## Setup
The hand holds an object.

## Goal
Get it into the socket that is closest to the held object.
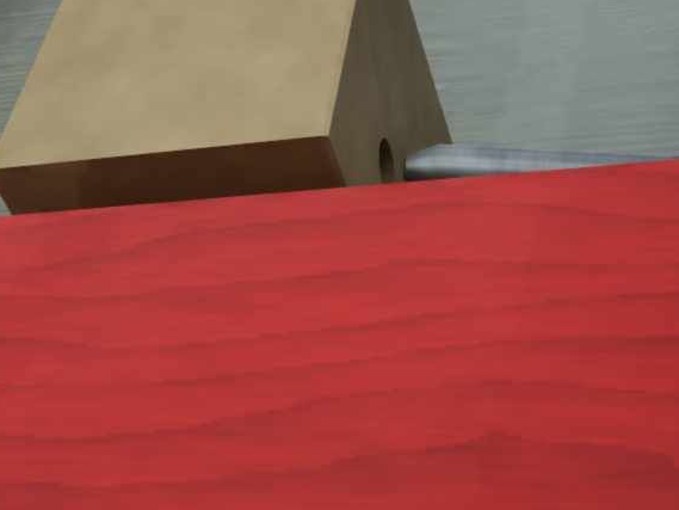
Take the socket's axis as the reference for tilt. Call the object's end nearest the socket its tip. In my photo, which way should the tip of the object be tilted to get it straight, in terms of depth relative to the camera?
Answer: Away from the camera
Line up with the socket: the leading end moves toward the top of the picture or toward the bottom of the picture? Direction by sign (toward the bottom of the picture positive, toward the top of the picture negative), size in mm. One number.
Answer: 0
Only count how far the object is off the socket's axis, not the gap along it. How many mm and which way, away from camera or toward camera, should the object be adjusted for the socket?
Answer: 2 mm away from the camera.
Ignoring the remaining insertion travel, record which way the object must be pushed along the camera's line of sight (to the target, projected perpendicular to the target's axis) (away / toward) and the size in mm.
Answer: Away, 2 mm
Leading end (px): (403, 168)
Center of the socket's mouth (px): (386, 166)
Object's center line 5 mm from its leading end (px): (446, 170)
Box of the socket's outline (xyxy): [379, 137, 394, 195]
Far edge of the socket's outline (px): (393, 165)
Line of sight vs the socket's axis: 76°
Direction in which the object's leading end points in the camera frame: [-0.99, -0.04, 0.11]
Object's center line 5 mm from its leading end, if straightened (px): (445, 164)
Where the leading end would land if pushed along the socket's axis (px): (382, 170)
